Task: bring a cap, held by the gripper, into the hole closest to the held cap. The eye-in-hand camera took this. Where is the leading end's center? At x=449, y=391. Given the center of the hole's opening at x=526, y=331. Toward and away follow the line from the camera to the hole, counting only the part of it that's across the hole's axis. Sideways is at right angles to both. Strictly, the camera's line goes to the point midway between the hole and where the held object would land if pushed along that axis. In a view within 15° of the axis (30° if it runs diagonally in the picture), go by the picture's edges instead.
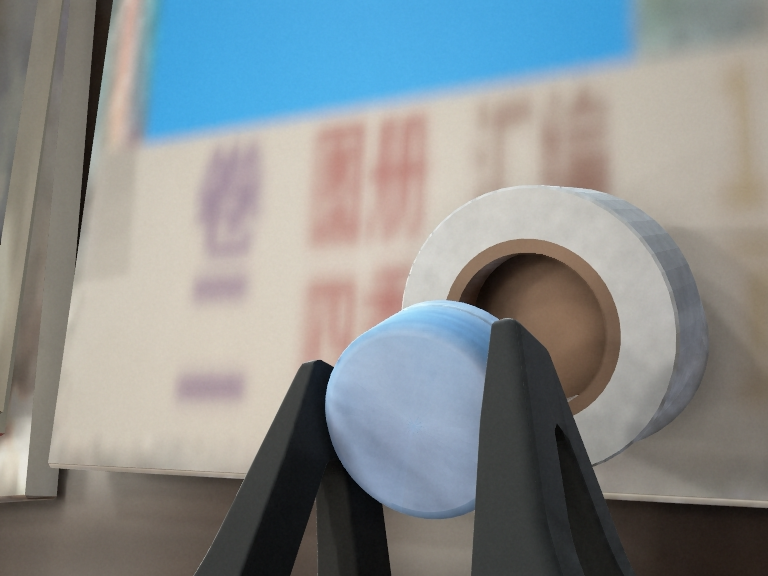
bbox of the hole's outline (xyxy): [454, 252, 605, 410]
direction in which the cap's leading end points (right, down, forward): [0.41, -0.20, 0.89]
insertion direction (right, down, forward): [0.51, -0.09, 0.86]
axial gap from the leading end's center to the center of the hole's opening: 34.1 mm
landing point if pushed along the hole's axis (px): x=524, y=357
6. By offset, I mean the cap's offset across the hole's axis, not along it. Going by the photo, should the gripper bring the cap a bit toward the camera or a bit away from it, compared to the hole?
A bit toward the camera, 2.5 mm.
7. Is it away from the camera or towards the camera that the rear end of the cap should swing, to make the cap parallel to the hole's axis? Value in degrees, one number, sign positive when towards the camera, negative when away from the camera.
-2.8
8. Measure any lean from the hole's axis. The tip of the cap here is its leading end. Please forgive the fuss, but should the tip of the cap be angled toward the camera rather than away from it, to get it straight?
Yes
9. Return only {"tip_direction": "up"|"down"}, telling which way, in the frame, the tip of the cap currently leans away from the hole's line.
{"tip_direction": "up"}
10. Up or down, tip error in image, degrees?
Up 8.5°
